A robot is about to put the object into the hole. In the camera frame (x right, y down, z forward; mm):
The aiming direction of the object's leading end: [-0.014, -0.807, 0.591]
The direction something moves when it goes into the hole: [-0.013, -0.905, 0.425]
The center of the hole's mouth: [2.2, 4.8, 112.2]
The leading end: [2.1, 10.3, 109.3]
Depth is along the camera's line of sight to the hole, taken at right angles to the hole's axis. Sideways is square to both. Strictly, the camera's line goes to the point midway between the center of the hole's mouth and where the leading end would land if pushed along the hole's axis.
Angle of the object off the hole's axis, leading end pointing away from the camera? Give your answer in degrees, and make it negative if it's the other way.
+11

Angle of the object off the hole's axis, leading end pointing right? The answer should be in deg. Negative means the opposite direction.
0

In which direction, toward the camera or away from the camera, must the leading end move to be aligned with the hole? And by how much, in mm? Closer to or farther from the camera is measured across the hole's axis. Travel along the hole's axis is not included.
0 mm
